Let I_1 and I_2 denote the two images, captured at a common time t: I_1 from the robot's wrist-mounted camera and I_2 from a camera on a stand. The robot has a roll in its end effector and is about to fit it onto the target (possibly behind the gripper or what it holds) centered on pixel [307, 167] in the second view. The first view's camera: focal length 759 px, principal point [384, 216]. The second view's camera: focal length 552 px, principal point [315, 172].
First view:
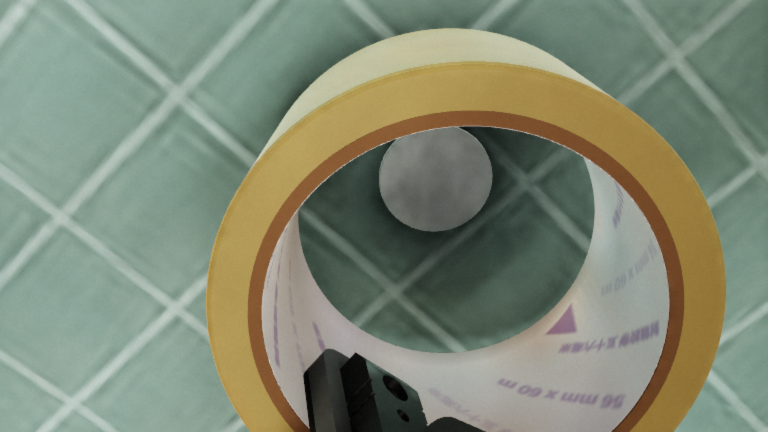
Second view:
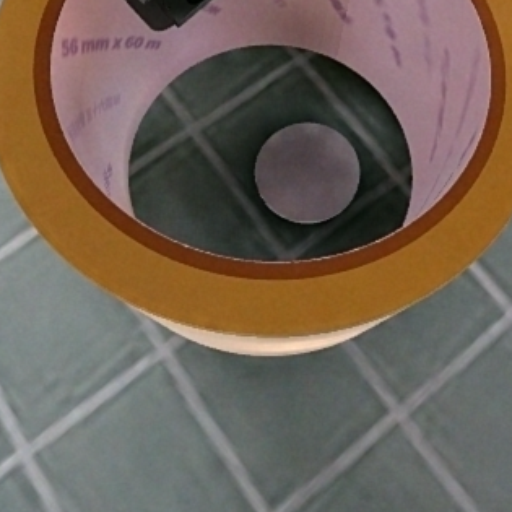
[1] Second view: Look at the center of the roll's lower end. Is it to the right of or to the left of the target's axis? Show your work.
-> Leading end at [273, 165], target at [307, 167]
Gap along the axis ≈ 4.8 mm
Pushed straight on, it lands at [274, 171]
Its miss has a component of 33.1 px to the left
Scale that way ≈ 3.72 px/mm
Offset = 33.1 / 3.72 = 8.9 mm
Final answer: Left
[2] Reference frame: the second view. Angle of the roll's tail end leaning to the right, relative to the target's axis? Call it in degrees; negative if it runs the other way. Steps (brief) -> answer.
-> Leading end at [273, 165]
50 mm back along its center line: [277, 60]
If it were straight, that would be at [255, 67]
The difference has a component of 22.7 px to the right
At about 5.7 px/mm, that's 22.7 / 5.7 = 4.0 mm
Its tail end leans asin(4.0 / 50) = 5° that way, so its leading end points to the left
Final answer: 5
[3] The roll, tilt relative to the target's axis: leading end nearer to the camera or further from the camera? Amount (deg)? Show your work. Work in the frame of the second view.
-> If it were straight, the roll would be seen about 20° from end-on
It's seen about 22° from end-on
Its tail end leans 22 - 20 = 2° further from the camera, so its leading end points nearer to the camera
Final answer: 2° nearer
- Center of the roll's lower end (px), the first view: [445, 222]
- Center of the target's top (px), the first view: [436, 182]
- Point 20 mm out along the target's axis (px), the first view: [444, 215]
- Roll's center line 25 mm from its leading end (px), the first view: [452, 261]
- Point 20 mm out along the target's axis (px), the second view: [307, 138]
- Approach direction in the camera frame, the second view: [-0.01, 0.33, 0.94]
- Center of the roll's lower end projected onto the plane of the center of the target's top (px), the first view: [443, 214]
